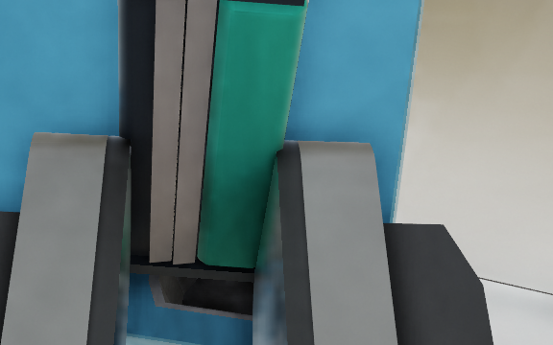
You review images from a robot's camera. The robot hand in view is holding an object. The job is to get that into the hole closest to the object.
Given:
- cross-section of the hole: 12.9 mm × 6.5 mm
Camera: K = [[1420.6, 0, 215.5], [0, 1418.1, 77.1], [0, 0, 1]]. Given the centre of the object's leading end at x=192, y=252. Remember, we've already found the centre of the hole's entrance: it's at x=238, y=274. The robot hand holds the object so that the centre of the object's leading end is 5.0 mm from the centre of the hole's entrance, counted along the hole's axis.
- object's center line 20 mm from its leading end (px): x=202, y=120
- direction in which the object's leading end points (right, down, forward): [-0.05, 0.55, 0.83]
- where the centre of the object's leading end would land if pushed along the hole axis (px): x=198, y=268

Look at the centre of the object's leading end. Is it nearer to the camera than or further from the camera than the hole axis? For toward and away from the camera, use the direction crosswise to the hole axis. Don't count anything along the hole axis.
further

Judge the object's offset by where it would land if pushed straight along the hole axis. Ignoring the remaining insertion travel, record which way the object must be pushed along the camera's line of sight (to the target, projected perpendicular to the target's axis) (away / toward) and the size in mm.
Toward, 1.6 mm

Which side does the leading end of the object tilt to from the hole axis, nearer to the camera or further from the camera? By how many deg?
8.0° nearer

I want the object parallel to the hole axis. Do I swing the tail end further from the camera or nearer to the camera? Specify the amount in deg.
8.0° nearer

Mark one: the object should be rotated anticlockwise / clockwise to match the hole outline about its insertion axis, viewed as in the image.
clockwise

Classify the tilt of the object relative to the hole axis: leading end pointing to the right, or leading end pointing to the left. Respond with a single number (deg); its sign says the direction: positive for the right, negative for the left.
-11.1

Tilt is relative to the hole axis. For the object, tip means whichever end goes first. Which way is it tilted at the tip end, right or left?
left
